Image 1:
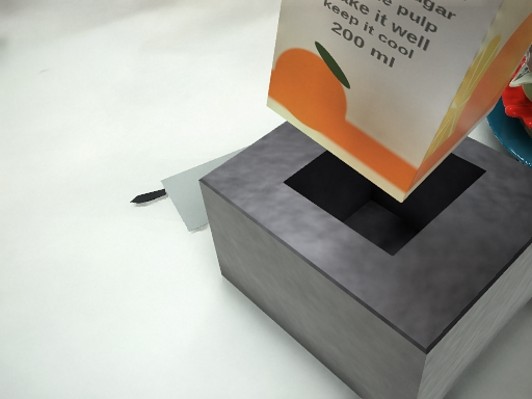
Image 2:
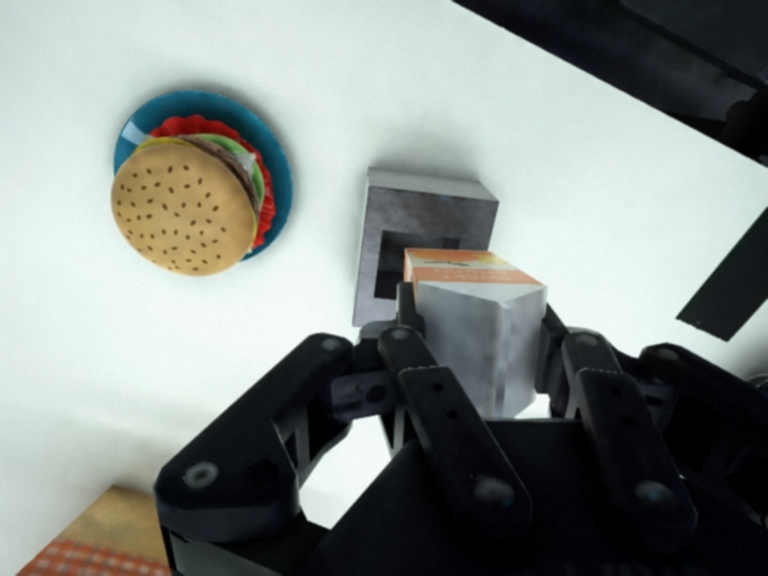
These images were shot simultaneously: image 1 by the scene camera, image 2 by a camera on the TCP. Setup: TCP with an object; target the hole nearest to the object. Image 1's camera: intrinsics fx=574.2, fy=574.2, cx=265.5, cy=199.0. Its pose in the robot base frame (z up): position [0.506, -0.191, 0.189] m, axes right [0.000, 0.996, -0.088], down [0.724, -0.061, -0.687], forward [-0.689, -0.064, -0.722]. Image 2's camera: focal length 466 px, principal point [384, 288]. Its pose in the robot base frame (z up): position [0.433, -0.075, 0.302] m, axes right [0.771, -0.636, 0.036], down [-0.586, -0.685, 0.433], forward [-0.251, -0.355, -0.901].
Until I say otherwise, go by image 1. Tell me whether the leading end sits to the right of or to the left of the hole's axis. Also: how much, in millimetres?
1.6 mm left
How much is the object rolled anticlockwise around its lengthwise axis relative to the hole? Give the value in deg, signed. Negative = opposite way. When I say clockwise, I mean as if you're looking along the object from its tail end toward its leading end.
5.3
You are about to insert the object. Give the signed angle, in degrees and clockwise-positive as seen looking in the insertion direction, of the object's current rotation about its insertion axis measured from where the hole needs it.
-5.3°
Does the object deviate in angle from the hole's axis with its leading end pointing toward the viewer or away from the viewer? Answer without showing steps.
Away
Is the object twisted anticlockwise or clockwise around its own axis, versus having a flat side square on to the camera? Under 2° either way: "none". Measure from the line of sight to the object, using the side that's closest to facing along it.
Clockwise
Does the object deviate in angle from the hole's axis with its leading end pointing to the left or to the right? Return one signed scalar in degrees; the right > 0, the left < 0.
-12.8
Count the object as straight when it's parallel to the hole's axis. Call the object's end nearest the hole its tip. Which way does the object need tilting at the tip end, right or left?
Right
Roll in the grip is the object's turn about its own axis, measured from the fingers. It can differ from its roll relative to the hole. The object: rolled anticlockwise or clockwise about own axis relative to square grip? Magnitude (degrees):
0.2° clockwise
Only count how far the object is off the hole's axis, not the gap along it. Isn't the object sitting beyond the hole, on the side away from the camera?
No
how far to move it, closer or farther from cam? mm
farther, 11.2 mm
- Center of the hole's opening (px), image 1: [383, 176]
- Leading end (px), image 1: [382, 107]
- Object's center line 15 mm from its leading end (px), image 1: [402, 56]
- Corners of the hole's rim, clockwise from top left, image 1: [282, 182], [376, 113], [486, 171], [392, 257]
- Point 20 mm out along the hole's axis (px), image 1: [388, 121]
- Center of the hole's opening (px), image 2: [415, 269]
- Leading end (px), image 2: [445, 288]
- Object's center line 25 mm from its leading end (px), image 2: [453, 301]
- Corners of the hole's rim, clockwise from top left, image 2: [382, 229], [461, 238], [446, 305], [373, 297]
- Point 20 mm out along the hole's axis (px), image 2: [419, 285]
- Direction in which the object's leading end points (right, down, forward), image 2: [0.00, -0.21, 0.98]
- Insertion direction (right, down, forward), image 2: [-0.04, -0.43, 0.90]
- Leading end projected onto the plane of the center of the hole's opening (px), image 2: [435, 261]
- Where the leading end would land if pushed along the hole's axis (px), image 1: [375, 205]
